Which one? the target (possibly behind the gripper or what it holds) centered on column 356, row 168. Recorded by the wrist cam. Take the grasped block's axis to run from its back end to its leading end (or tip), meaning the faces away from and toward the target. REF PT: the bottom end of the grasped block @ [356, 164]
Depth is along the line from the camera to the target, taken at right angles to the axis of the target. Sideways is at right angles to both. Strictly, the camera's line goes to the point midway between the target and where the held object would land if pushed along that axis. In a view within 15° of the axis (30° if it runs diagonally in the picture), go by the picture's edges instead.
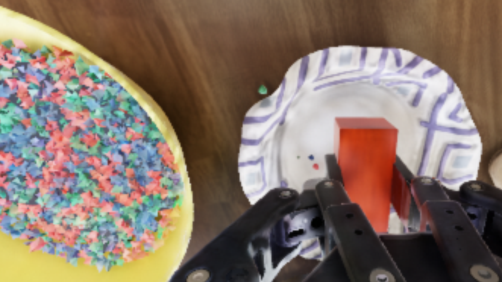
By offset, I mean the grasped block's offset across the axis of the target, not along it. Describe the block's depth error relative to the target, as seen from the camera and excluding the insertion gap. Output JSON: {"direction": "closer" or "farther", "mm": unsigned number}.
{"direction": "closer", "mm": 6}

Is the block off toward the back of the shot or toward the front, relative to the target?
Toward the front

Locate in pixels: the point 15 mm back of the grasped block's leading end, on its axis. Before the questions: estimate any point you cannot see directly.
[361, 174]

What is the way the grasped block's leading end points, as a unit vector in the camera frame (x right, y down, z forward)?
[-0.05, -0.31, 0.95]

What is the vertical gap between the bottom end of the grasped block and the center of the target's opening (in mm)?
5

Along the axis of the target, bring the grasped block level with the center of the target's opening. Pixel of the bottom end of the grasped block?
[354, 161]
